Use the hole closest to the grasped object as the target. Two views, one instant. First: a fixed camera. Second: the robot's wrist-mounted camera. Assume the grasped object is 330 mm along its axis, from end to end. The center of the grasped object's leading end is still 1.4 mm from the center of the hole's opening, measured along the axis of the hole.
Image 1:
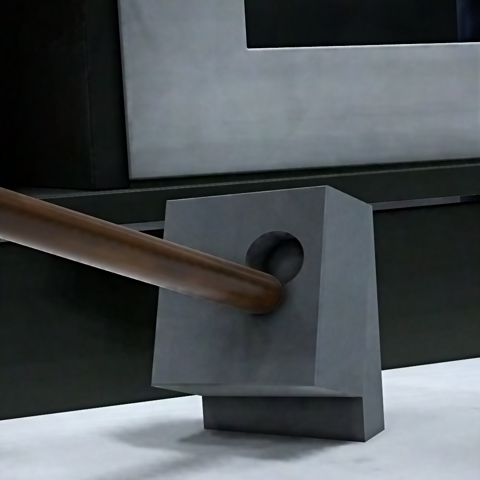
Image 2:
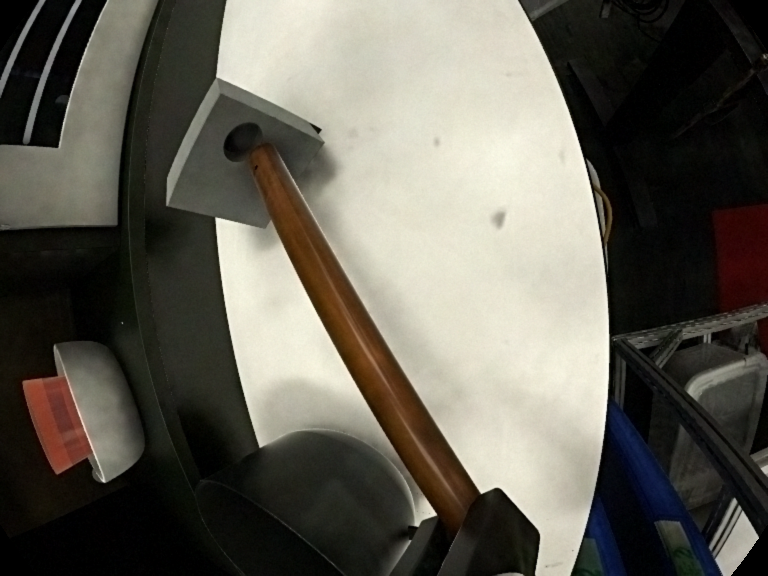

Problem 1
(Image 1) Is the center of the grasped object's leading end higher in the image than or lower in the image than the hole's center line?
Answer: lower

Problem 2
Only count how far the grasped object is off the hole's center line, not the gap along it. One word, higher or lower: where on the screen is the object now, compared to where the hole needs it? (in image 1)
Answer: lower

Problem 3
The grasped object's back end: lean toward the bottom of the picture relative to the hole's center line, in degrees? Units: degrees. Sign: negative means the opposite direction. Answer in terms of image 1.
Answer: 0

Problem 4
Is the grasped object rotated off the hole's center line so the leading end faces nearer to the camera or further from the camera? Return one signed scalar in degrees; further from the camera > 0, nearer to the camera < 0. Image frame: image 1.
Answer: 1
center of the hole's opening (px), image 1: x=274, y=258
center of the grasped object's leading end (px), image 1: x=263, y=294
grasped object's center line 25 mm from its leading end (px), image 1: x=216, y=280
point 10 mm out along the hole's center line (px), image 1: x=256, y=252
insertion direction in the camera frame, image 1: [0.56, 0.21, 0.80]
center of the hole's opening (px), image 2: x=242, y=142
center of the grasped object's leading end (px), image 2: x=260, y=155
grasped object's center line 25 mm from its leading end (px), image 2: x=274, y=182
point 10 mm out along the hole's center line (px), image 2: x=246, y=152
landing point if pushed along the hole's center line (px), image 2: x=260, y=154
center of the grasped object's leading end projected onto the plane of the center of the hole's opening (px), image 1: x=265, y=295

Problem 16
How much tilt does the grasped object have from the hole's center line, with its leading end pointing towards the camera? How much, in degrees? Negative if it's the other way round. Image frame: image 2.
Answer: 0

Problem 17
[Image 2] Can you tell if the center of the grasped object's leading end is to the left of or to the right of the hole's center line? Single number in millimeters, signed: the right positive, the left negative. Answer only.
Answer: 5.6
